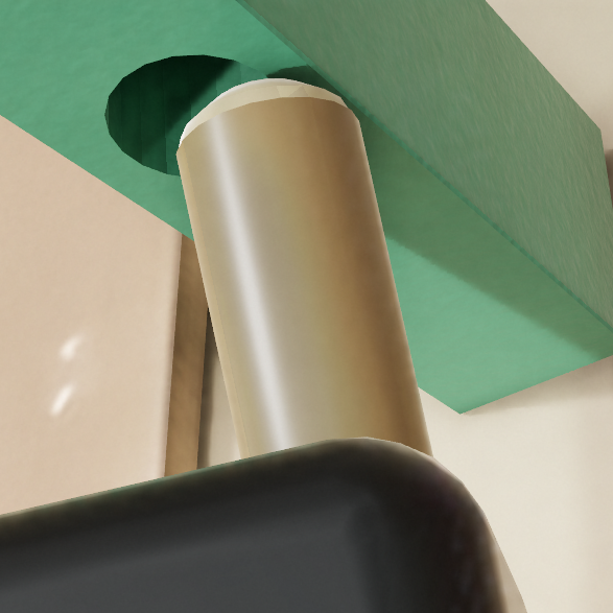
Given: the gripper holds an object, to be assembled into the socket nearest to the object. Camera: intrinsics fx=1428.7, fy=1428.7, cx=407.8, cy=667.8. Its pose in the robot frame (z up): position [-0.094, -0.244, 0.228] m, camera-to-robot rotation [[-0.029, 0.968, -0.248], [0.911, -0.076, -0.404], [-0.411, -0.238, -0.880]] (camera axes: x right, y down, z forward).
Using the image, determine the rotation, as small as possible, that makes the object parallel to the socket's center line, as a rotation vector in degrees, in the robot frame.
[2, -15, -1]
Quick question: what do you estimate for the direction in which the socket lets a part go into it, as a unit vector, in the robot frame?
[-0.99, -0.13, 0.00]
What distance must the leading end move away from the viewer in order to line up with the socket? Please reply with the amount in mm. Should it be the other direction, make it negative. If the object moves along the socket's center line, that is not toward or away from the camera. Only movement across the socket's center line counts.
7
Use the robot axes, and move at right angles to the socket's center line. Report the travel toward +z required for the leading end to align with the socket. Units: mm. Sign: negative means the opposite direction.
-2
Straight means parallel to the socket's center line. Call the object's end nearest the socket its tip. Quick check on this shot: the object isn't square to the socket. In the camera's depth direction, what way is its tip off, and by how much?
Toward the camera, 12.8°
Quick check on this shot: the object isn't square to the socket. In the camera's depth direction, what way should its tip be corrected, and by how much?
Away from the camera, 12.8°
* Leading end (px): (259, 101)
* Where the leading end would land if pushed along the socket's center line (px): (257, 81)
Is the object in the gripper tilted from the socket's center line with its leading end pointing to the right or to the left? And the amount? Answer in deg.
8.5° left
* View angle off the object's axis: 64.1°
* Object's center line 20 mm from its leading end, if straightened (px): (268, 241)
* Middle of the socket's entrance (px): (198, 120)
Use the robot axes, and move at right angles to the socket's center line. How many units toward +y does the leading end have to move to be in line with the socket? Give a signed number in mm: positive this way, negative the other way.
-10
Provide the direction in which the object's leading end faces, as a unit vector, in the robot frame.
[-0.95, -0.15, 0.26]
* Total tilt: 15.3°
